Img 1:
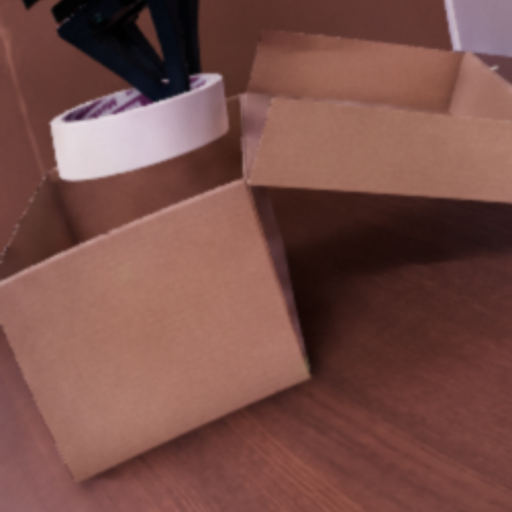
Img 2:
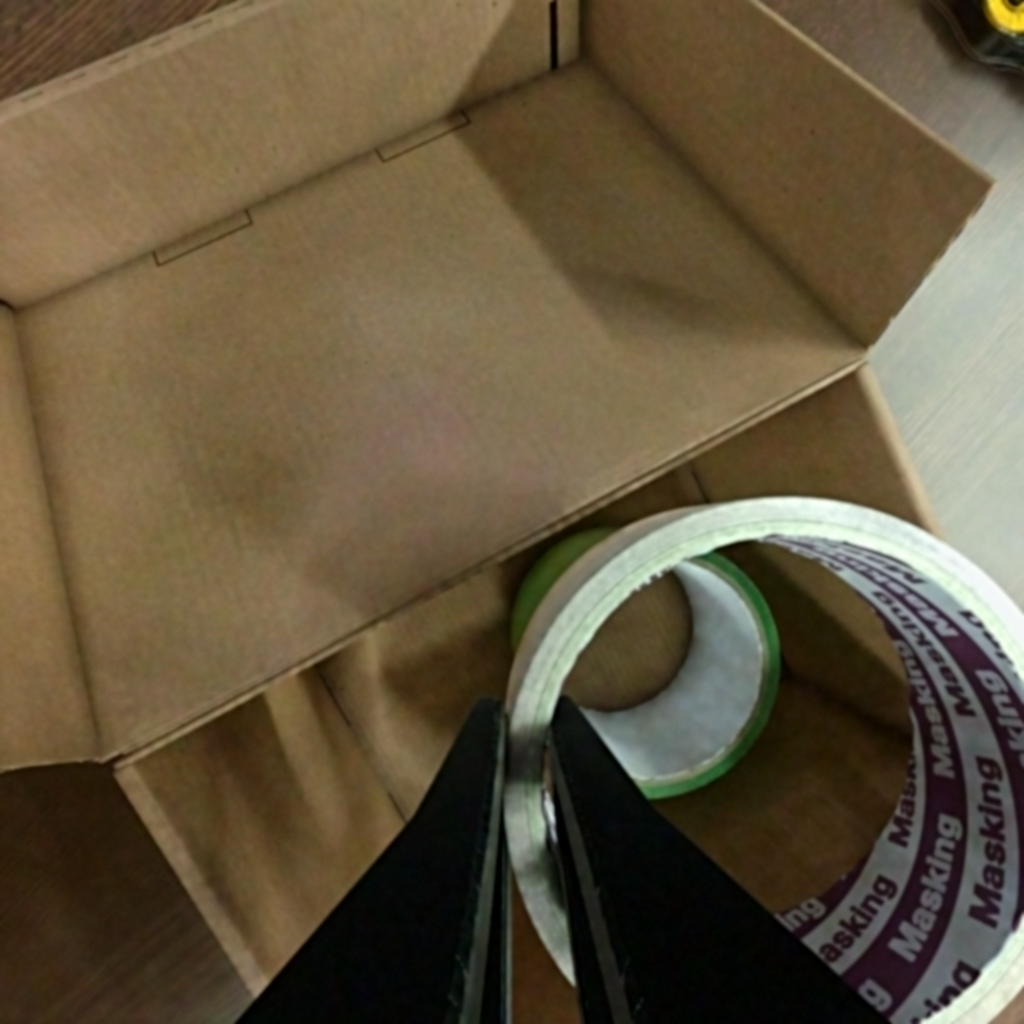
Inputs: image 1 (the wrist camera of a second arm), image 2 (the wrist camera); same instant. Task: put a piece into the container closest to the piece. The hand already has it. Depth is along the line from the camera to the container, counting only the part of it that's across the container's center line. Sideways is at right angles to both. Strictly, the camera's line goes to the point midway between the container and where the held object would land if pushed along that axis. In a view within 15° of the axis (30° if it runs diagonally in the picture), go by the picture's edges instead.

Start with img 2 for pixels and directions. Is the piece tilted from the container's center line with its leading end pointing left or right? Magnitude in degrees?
Right, 2 degrees
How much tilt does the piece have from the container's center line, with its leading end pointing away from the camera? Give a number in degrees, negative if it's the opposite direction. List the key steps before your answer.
If it were straight, the piece would be seen about 38° from end-on
It's seen about 30° from end-on
Its rear end leans 38 - 30 = 8° closer to the camera, so its leading end points farther from the camera
Answer: 8
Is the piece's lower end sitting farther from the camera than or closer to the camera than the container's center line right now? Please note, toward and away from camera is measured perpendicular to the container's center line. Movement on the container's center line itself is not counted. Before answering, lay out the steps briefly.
Img 2: leading end at (723, 723), container at (640, 796)
Img 1: leading end at (143, 149), container at (128, 174)
Let g be the gap along the axis, d the offset away from img 2's camera, and s the offset to the right in img 2
s ≈ 24.2 mm
In img 2 it looks -2.9 mm out along the axis: 0.61 g + 0.78 d - 0.12 s = -2.9
In img 1 it looks 7.8 mm out along the axis: 0.98 g - 0.21 s = 7.8
Solving: g = 13.1 mm, d = -10.3 mm
Answer: Closer
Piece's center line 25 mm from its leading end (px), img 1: (135, 98)
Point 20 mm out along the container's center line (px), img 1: (117, 136)
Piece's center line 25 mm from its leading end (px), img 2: (794, 788)
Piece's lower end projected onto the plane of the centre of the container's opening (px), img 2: (693, 696)
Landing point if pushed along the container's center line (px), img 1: (151, 175)
